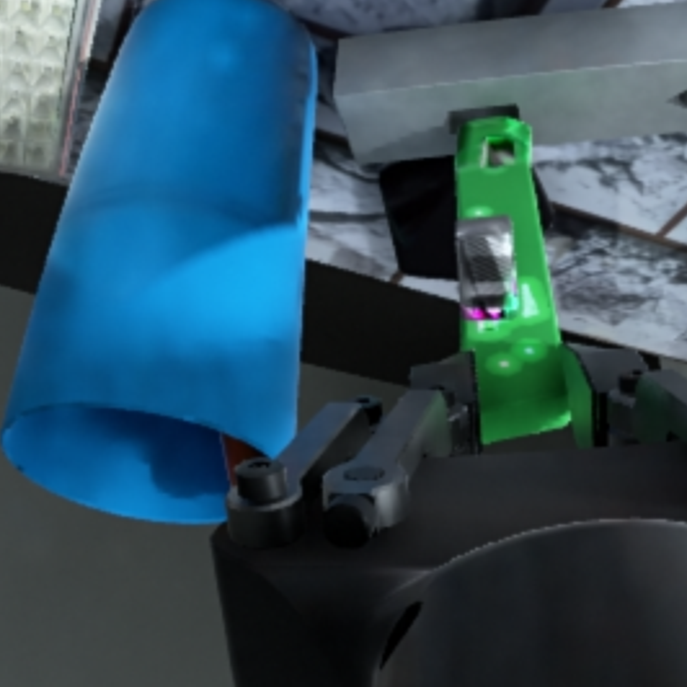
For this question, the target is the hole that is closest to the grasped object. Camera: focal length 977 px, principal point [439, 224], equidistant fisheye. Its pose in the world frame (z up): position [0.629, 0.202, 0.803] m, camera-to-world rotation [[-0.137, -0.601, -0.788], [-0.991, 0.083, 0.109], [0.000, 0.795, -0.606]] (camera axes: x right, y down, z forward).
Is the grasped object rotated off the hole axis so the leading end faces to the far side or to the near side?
far side

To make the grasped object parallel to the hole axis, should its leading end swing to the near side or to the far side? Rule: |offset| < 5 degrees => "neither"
near side

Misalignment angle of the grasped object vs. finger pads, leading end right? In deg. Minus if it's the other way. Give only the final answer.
2.4

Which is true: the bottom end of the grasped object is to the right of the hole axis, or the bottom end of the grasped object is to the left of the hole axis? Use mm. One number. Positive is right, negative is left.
4

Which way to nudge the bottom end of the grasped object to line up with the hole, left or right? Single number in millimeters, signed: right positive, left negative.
-4

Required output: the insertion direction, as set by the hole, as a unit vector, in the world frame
[0.00, 0.00, -1.00]

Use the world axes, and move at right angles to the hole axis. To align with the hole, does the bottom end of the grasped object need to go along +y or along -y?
+y

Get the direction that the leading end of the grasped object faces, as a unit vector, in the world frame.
[-0.36, 0.03, -0.93]

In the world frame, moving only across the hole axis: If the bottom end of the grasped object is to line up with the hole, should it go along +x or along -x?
+x

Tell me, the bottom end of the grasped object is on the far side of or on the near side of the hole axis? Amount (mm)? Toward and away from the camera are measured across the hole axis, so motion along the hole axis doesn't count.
far side, 2 mm

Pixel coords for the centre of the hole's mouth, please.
[482, 119]

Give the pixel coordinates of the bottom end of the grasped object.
[492, 129]

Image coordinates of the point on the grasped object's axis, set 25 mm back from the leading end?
[494, 162]

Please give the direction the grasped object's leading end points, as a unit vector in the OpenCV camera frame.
[0.02, -0.53, 0.85]

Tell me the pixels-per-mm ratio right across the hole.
2.8

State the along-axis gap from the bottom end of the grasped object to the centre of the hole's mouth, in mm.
3 mm

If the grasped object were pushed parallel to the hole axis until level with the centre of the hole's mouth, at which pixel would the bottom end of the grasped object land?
[492, 123]

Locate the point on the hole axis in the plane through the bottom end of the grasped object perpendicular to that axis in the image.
[482, 124]

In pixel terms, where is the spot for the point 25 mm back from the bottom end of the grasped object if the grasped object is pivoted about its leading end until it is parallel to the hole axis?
[495, 183]
